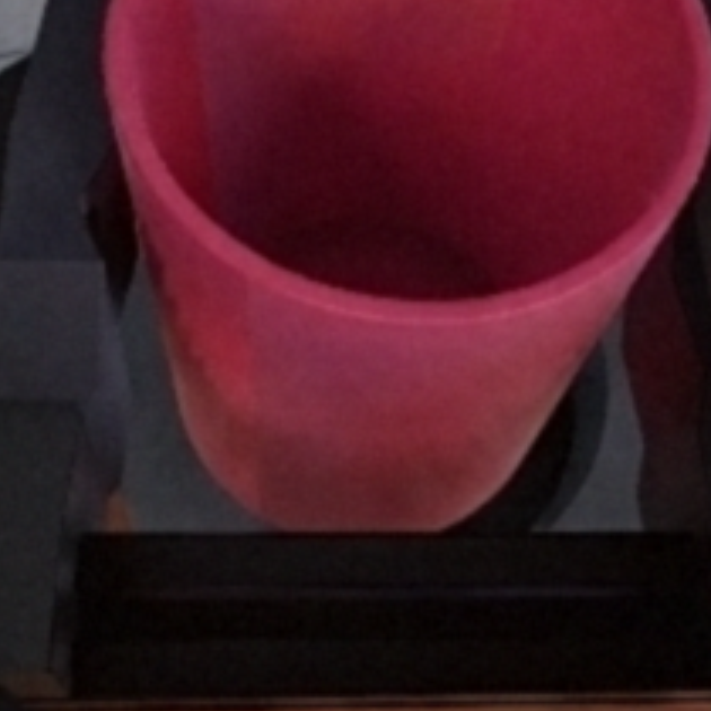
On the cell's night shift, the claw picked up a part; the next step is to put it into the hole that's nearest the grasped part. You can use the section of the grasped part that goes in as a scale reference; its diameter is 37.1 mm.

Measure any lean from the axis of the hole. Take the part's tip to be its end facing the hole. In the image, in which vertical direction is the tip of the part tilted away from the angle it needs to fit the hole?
Down

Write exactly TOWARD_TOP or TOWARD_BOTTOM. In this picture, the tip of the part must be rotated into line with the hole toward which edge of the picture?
TOWARD_TOP

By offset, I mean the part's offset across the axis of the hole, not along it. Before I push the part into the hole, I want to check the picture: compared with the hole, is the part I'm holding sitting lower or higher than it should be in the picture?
lower

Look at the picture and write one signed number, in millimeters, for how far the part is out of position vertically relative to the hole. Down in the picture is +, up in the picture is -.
+2.4 mm

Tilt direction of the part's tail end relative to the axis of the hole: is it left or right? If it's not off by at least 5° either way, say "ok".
ok

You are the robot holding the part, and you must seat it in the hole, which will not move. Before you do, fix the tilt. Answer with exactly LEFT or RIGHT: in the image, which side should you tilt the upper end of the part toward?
LEFT
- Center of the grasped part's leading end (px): (361,373)
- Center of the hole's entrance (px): (419,383)
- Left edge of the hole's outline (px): (225,381)
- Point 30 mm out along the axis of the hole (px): (440,341)

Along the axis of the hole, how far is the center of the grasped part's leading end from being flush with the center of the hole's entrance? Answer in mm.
Hard to tell when looking along the axis: probably 16 to 36 mm. A look from the side would settle it.
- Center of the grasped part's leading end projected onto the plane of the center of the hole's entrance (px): (353,405)
